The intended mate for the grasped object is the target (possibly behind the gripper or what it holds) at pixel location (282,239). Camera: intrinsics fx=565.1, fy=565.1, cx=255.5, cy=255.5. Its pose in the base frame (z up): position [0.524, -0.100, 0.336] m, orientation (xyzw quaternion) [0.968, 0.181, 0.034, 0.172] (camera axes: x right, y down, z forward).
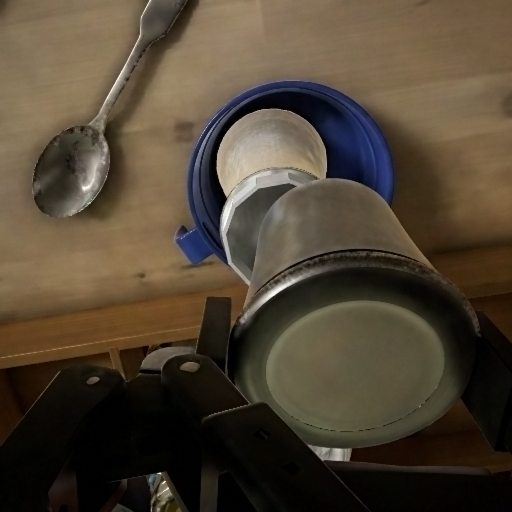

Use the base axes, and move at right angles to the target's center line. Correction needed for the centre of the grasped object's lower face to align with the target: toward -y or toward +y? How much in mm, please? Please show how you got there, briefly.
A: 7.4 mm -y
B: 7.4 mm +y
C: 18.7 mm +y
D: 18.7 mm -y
Move to the right ≈ -15.0 mm, along [0.80, 0.60, 0.00]
Move further from the camera ≈ -2.0 mm, along [0.60, -0.80, 0.00]
y: -15.0 × 0.6 + -2.0 × -0.8 = -7.4 mm
Final answer: A
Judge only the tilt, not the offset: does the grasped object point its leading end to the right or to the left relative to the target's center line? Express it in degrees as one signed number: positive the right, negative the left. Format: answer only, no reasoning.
3
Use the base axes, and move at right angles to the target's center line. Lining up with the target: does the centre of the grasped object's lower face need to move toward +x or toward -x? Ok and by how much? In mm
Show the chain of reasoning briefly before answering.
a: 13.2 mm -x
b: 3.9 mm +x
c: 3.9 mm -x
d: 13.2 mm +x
Move to the right ≈ -15.0 mm, along [0.80, 0.60, 0.00]
Move further from the camera ≈ -2.0 mm, along [0.60, -0.80, 0.00]
x: -15.0 × 0.8 + -2.0 × 0.6 = -13.2 mm
Final answer: a
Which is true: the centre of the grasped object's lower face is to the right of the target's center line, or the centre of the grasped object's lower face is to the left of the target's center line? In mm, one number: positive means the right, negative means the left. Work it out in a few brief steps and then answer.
Leading end at (327, 241), target at (282, 239)
Gap along the axis ≈ 8.9 mm
Pushed straight on, it lands at (324, 233)
Its miss has a component of 41.6 px to the right
Scale that way ≈ 2.78 px/mm
Offset = 41.6 / 2.78 = 15.0 mm
Final answer: 15.0
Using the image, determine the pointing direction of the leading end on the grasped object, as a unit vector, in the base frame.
[-0.08, 0.20, -0.98]
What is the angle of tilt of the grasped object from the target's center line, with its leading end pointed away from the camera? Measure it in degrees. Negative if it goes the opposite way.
-12
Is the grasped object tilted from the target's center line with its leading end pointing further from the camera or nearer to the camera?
Nearer
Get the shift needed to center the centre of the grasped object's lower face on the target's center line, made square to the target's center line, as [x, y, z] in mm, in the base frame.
[-13.1, -7.4, 0.0]
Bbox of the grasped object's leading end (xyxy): [258, 177, 397, 297]
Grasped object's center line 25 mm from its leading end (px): (336, 283)
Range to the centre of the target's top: 20.5 cm
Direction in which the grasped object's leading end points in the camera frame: [0.00, -0.54, 0.84]
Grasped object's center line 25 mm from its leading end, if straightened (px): (337, 267)
